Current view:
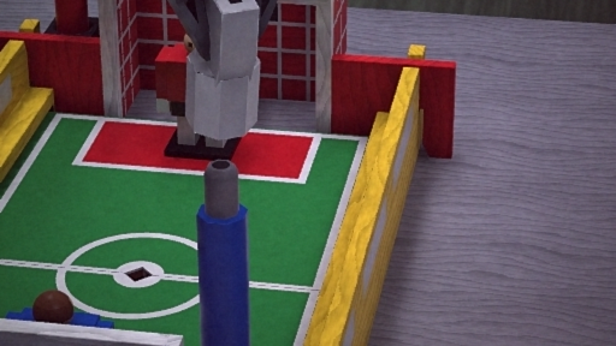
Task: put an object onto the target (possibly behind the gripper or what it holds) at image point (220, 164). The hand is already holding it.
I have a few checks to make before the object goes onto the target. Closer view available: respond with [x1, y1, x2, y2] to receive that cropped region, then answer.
[100, 10, 310, 220]
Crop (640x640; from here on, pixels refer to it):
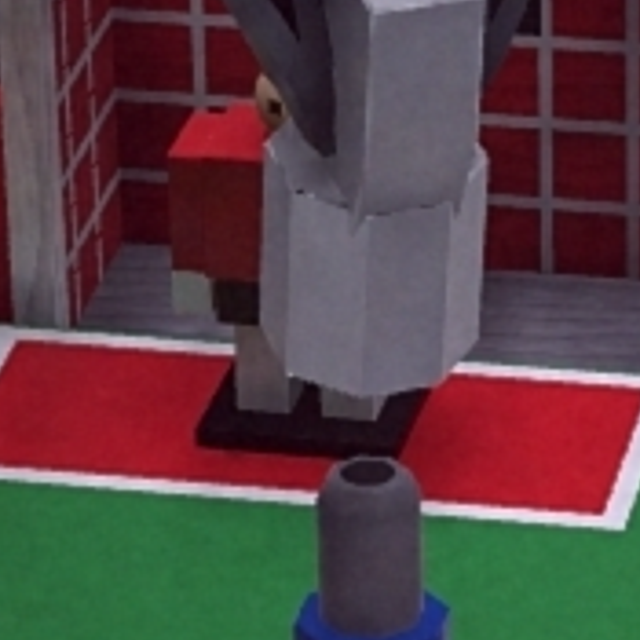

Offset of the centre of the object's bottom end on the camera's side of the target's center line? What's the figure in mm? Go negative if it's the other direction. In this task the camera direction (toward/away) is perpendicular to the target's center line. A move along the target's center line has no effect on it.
0.6

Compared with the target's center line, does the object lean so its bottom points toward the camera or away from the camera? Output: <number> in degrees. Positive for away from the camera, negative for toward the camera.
10

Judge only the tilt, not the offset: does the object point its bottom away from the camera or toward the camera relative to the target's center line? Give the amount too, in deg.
10° away
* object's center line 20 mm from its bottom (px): (377, 127)
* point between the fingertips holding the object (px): (384, 139)
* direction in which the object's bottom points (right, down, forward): [-0.06, 0.78, 0.62]
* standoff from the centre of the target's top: 12.8 mm
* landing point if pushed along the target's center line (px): (372, 476)
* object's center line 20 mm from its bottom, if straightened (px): (362, 104)
